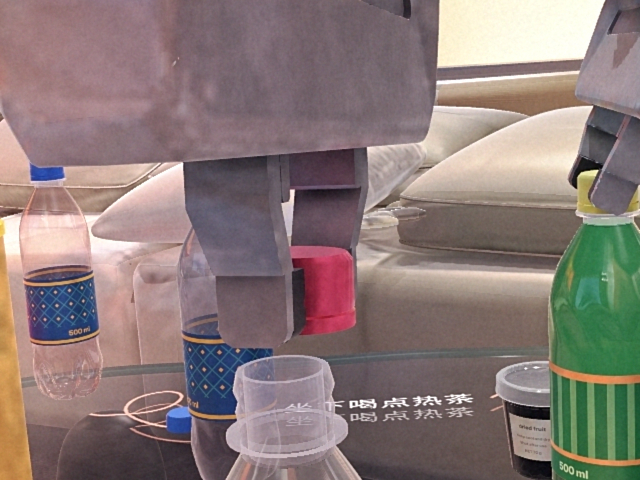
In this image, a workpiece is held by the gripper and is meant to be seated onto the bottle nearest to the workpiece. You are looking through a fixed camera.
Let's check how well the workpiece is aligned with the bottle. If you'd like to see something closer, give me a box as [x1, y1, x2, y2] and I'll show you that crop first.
[210, 210, 420, 420]
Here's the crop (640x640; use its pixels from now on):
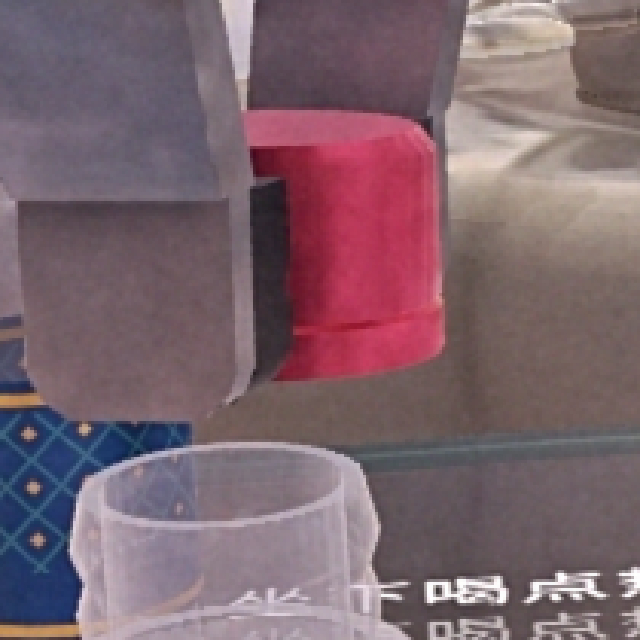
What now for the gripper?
Swing the workpiece's top 3 deg left and 4 deg towards the camera, pivoting on its lower end. Shift the workpiece 4.8 mm left. Then slide it straight on.
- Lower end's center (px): (266, 346)
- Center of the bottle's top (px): (221, 483)
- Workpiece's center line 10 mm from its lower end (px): (264, 233)
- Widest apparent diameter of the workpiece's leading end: 354 px
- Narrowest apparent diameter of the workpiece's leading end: 67 px
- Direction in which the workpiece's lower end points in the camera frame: [0.02, 0.99, 0.11]
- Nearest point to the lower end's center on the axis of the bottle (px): (211, 353)
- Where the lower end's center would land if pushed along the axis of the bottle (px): (275, 476)
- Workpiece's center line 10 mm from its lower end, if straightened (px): (258, 235)
